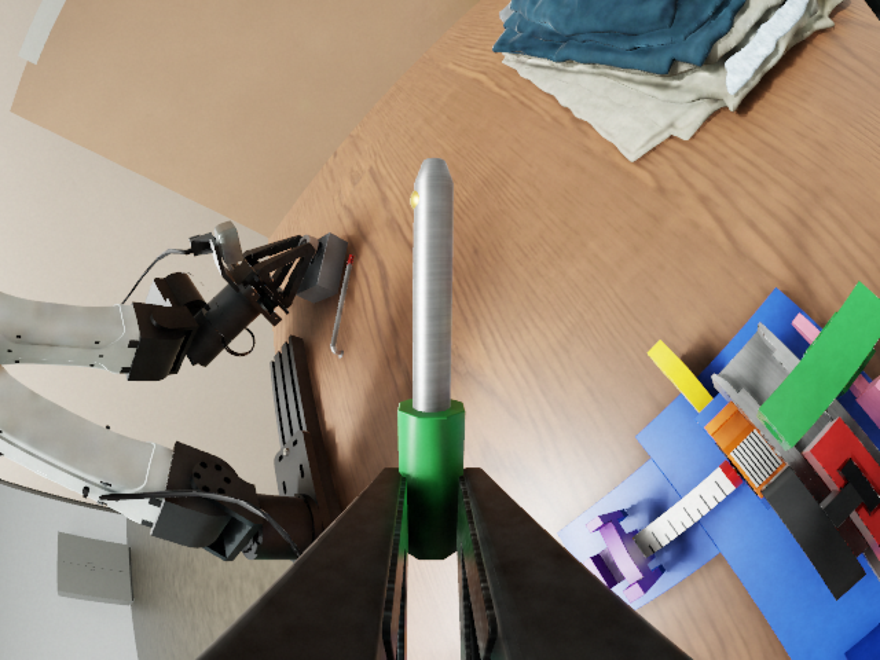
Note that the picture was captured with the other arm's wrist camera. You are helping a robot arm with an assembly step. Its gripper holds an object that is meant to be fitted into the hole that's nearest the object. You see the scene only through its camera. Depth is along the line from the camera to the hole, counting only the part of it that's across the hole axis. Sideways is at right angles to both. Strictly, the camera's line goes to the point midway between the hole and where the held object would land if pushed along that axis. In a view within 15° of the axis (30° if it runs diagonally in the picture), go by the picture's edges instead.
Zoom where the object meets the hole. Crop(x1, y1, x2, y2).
crop(250, 180, 390, 320)
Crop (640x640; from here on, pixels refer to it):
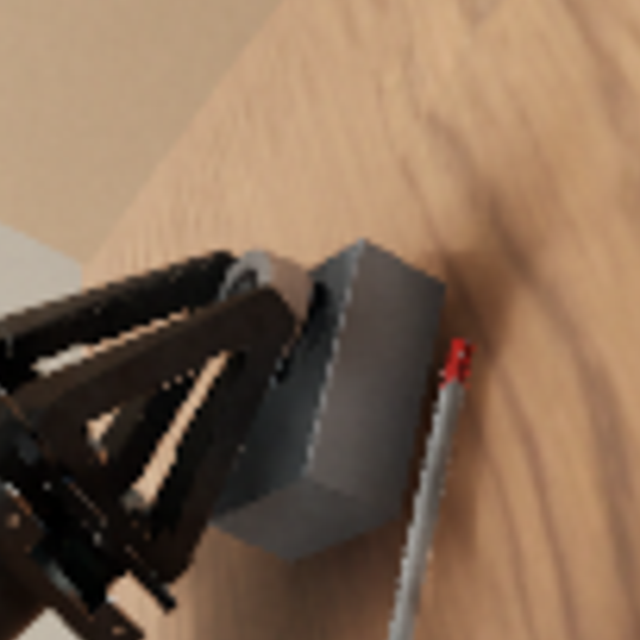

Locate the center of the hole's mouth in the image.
(297, 331)

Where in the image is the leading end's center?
(281, 313)

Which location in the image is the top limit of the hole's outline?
(323, 282)

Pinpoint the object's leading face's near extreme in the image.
(303, 323)

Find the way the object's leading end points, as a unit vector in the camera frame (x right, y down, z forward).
[0.64, 0.19, 0.75]

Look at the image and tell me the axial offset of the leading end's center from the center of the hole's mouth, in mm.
6

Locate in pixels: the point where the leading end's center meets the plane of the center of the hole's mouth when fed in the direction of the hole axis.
(299, 322)

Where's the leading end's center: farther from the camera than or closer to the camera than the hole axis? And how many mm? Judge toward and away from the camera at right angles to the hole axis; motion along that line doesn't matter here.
Can't tell exactly from this view: somewhere between 9 mm closer and 10 mm farther. A closer look or another angle would help.

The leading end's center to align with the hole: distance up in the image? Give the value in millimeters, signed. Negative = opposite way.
-3

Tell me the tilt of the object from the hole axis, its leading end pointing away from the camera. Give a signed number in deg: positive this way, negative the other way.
+5

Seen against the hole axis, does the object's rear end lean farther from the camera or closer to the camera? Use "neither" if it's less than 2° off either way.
closer
